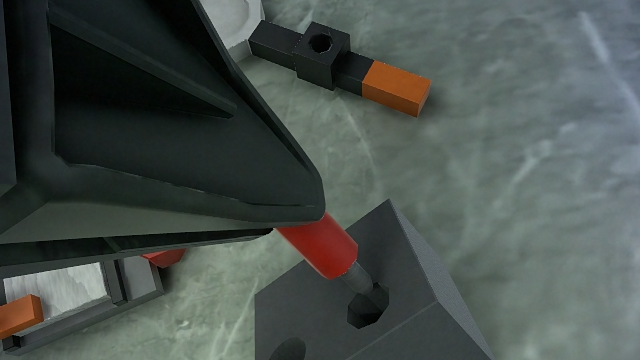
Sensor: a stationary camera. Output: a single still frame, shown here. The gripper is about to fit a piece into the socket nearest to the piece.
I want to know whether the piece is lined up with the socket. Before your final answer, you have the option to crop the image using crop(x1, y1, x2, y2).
crop(280, 190, 440, 350)
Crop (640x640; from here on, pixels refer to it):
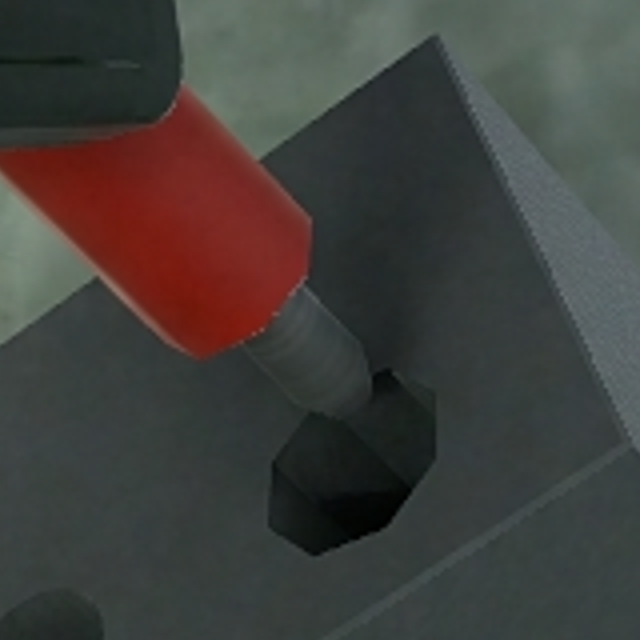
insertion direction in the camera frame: [0.61, 0.67, 0.42]
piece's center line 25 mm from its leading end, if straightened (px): [129, 174]
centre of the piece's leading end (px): [352, 397]
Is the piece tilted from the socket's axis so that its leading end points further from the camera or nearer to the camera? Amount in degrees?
nearer, 1°
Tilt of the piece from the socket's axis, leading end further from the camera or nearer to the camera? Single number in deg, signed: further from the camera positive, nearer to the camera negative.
-1
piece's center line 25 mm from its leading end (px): [128, 169]
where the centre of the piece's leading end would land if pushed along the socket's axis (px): [368, 414]
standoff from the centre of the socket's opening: 2.0 mm
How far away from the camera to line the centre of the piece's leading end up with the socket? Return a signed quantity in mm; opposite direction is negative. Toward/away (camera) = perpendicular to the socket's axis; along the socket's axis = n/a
-2.1
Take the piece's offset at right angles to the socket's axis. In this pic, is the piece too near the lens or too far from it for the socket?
Too far
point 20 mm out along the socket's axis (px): [174, 285]
